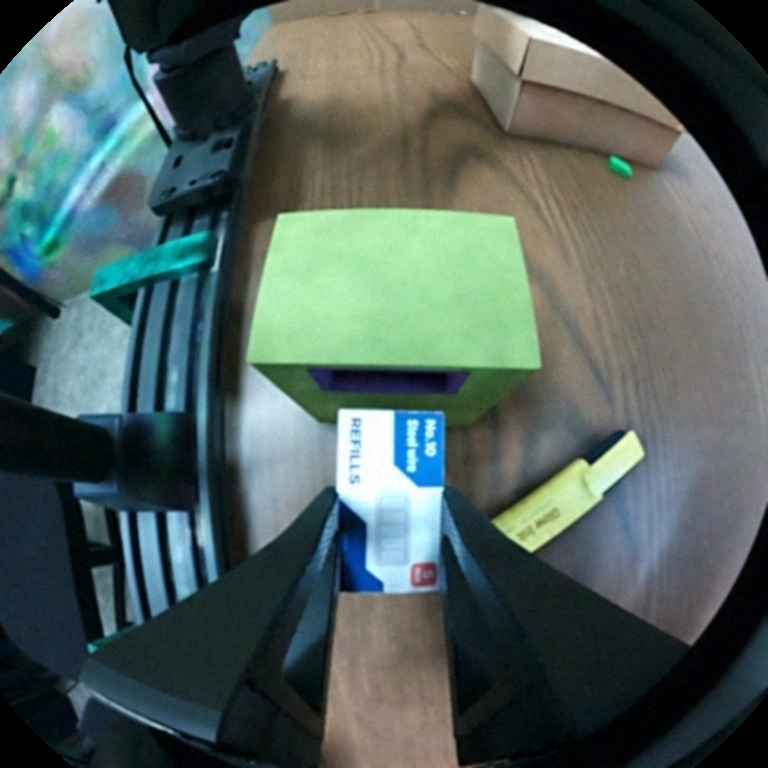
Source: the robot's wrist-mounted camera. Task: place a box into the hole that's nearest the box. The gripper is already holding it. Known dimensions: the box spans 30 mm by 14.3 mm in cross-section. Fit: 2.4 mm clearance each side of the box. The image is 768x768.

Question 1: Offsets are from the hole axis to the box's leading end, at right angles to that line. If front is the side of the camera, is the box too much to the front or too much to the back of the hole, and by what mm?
Too much to the back, 13 mm.
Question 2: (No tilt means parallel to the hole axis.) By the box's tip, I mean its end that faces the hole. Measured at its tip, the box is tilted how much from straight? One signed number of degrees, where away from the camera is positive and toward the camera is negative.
-3°
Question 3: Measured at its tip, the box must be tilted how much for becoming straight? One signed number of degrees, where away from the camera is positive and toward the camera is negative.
+3°
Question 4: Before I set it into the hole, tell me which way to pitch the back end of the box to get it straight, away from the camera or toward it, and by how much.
Toward the camera by 3°
